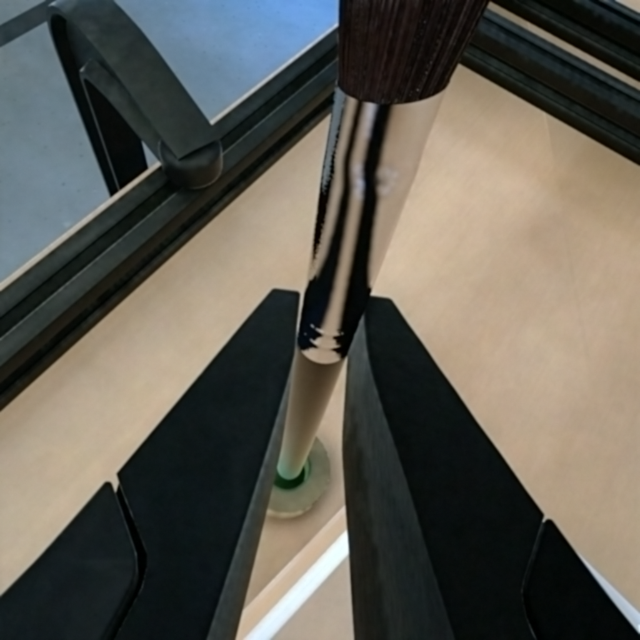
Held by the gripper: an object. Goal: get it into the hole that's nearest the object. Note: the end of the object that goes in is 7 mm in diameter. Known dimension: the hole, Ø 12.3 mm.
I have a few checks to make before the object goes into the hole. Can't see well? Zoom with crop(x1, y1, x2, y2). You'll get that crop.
crop(240, 420, 340, 520)
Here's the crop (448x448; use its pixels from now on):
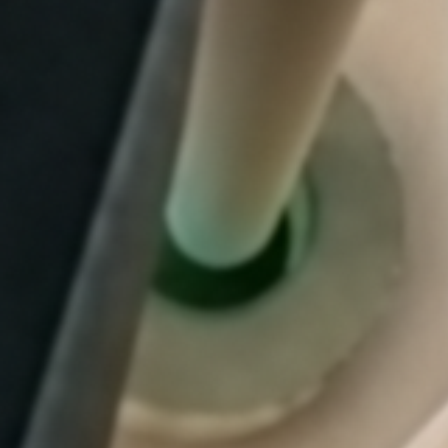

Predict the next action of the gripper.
It's lined up and straight, so guide it straight in.
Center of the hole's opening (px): [212, 210]
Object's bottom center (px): [219, 216]
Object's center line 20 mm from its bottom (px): [240, 140]
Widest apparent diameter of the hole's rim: 197 px
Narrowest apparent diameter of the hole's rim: 191 px
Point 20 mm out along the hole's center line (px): [234, 145]
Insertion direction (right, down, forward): [-0.12, 0.44, 0.89]
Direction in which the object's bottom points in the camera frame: [-0.11, 0.47, 0.88]

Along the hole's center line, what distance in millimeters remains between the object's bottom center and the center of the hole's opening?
Can't tell exactly from nearly end-on: probably 0 to 6 mm. A look from the side would help.
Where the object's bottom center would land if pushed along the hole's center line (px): [218, 219]
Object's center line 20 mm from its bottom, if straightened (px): [243, 151]
